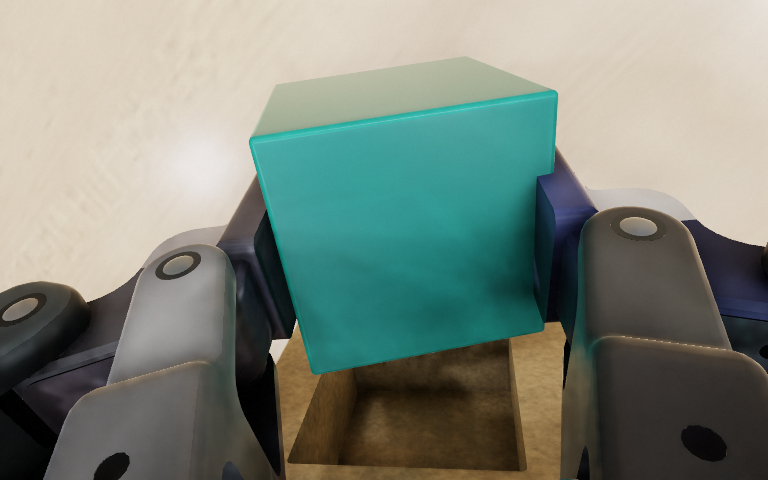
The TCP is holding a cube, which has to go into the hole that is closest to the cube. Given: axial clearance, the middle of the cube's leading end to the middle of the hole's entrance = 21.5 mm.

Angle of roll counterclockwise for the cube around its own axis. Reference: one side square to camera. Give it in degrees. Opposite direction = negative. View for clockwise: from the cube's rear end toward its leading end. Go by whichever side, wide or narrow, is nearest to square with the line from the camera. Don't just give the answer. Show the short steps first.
Across its leading end, its midline runs from x=312, y=304 to x=503, y=271
Square to the camera, that would run from x=313, y=298 to x=507, y=277
So it's rolled about 7° counterclockwise
Final answer: 7

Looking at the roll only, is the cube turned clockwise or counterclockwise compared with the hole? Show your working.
Across its leading end, its midline runs from x=312, y=304 to x=503, y=271
Matched to the hole, that would run from x=316, y=288 to x=510, y=286
So it's rolled about 16° counterclockwise
Final answer: counterclockwise

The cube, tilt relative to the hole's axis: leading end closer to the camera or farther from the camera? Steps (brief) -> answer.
If it were straight, the cube would be seen about 59° from end-on
It's seen about 55° from end-on
Its rear end leans 59 - 55 = 4° closer to the camera, so its leading end points farther from the camera
Final answer: farther

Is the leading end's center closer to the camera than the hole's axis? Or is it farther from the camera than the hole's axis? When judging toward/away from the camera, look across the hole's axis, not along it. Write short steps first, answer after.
Leading end at x=409, y=287, hole at x=413, y=379
Gap along the axis ≈ 21.5 mm
Pushed straight in, it lands at x=420, y=361
Its miss has a component of 16.7 px farther from the camera
Scale that way ≈ 2.84 px/mm
Offset = 16.7 / 2.84 = 5.9 mm
Final answer: farther

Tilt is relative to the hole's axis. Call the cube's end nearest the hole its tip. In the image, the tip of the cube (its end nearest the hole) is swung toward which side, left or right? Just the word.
left

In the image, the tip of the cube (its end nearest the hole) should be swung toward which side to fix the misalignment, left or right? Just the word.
right

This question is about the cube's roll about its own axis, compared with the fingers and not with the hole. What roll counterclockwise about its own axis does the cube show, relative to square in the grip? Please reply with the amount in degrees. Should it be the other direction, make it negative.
10
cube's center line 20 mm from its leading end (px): x=400, y=208
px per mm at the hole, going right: 4.2
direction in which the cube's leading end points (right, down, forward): [0.12, 0.87, 0.48]
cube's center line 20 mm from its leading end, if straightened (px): x=397, y=206
